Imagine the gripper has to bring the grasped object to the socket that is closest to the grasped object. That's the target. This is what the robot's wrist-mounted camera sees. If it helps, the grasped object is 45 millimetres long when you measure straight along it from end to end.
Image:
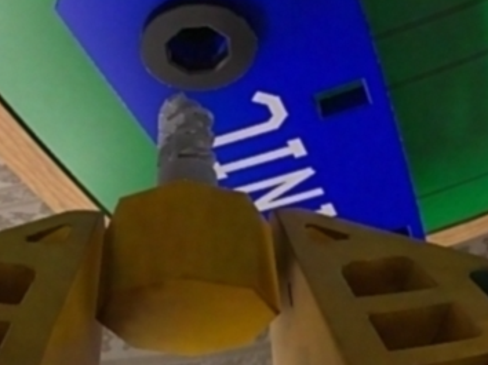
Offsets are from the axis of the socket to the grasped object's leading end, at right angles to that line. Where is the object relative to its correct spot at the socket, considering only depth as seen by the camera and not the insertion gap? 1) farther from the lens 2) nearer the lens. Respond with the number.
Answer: 1
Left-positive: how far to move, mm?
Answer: -3 mm
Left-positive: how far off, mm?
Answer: 3 mm
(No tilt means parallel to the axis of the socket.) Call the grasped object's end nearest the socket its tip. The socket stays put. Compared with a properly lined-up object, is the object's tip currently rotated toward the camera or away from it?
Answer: The tip is rotated 5° away from the camera.
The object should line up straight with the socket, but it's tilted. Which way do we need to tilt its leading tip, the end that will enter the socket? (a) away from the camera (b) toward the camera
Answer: b
